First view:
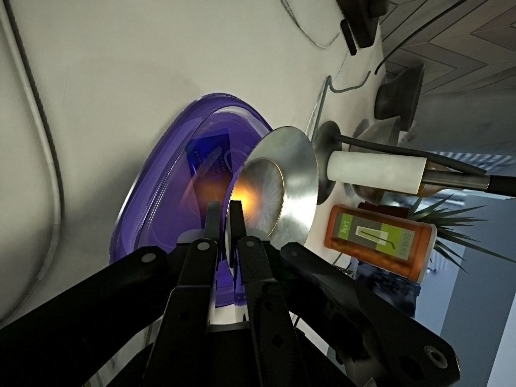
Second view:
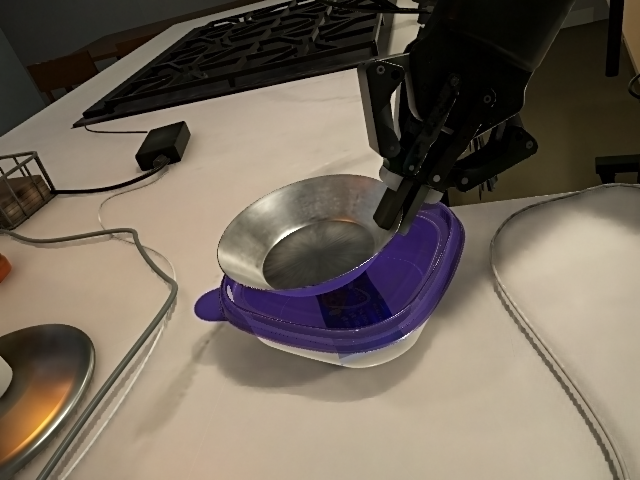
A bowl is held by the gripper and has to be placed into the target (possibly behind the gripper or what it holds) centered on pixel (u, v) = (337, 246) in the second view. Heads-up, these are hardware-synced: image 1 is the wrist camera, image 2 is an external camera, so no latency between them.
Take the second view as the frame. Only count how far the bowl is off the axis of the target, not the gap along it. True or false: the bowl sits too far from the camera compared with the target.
False
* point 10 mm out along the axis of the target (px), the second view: (334, 236)
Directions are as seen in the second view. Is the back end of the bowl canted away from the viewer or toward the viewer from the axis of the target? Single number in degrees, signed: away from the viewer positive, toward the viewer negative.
-1
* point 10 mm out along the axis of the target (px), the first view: (253, 219)
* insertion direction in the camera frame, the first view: [-0.77, -0.21, 0.61]
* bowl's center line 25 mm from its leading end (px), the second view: (308, 228)
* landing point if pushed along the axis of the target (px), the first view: (256, 203)
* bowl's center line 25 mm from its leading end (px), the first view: (282, 210)
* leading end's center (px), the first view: (258, 204)
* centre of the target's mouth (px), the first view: (244, 216)
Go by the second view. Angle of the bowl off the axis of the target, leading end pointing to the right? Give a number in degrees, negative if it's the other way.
1
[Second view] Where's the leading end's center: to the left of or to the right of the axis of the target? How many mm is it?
left, 16.1 mm
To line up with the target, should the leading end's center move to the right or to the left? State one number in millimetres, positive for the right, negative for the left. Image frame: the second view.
16.1
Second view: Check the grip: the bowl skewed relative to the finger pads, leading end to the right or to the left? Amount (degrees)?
right, 40°
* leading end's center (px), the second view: (318, 255)
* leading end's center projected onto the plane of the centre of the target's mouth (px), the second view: (319, 258)
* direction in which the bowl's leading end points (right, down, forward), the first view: [-0.78, -0.18, 0.60]
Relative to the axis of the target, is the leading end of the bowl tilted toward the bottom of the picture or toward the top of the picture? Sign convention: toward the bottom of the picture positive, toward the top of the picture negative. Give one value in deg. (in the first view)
1
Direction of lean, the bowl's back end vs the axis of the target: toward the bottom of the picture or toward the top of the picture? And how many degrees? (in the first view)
up, 1°
